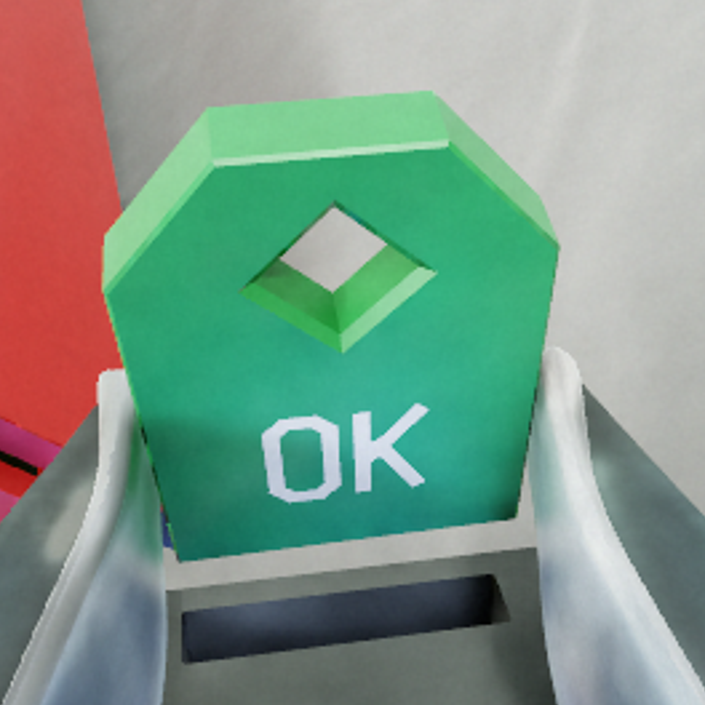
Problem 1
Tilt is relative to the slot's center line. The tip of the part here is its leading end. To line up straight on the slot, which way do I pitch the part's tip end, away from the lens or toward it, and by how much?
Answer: Toward the lens, 16°
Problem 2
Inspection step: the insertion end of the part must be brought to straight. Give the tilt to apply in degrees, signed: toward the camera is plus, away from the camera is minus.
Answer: 16°
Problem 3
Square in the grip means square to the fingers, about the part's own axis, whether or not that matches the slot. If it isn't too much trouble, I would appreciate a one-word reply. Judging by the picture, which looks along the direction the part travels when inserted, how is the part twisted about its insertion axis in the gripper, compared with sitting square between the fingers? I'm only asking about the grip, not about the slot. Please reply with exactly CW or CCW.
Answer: CCW
